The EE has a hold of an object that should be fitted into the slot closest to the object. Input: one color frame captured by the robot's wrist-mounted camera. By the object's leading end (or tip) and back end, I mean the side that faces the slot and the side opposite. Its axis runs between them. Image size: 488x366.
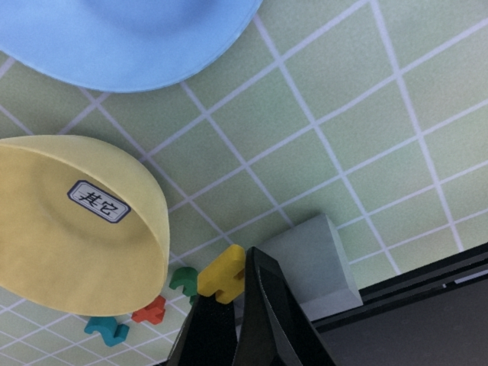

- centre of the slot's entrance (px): (253, 302)
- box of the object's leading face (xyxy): [225, 258, 266, 305]
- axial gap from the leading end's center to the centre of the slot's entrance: 16.1 mm
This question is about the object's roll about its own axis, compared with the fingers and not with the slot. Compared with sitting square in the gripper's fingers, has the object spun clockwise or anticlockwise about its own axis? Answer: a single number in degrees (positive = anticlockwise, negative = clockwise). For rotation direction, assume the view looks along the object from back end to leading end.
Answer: +4
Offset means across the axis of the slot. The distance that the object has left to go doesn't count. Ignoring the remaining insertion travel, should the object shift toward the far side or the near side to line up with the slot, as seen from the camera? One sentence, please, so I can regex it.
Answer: It should shift toward the far side.
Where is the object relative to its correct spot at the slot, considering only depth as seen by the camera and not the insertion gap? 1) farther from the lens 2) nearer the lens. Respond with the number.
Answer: 2
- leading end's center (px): (244, 281)
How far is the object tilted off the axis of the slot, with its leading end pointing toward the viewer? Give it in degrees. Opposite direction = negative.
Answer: 0
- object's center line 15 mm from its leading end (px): (224, 272)
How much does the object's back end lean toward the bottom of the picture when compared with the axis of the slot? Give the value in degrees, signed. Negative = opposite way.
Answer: +12
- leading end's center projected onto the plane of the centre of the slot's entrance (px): (260, 295)
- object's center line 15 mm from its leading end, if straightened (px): (228, 267)
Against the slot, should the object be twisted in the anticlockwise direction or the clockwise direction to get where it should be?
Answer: clockwise
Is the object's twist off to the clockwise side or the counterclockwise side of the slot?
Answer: counterclockwise
